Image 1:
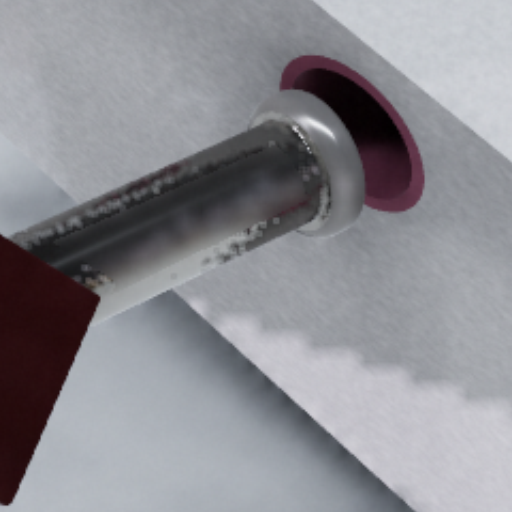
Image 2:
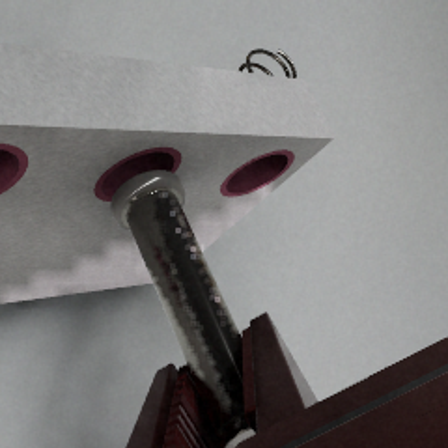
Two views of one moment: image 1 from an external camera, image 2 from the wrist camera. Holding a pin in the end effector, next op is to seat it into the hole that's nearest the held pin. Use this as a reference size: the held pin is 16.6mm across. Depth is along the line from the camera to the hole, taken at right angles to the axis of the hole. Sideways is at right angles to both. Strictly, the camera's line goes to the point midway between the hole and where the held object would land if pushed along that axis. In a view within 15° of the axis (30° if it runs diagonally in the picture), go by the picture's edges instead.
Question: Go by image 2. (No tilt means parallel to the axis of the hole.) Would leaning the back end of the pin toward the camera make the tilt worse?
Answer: Yes
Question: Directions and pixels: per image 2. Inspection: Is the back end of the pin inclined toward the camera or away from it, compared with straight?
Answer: The back end is inclined 13.2° toward the camera.
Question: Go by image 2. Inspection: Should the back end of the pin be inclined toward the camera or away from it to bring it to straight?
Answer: The back end should be inclined 13.2° away from the camera.
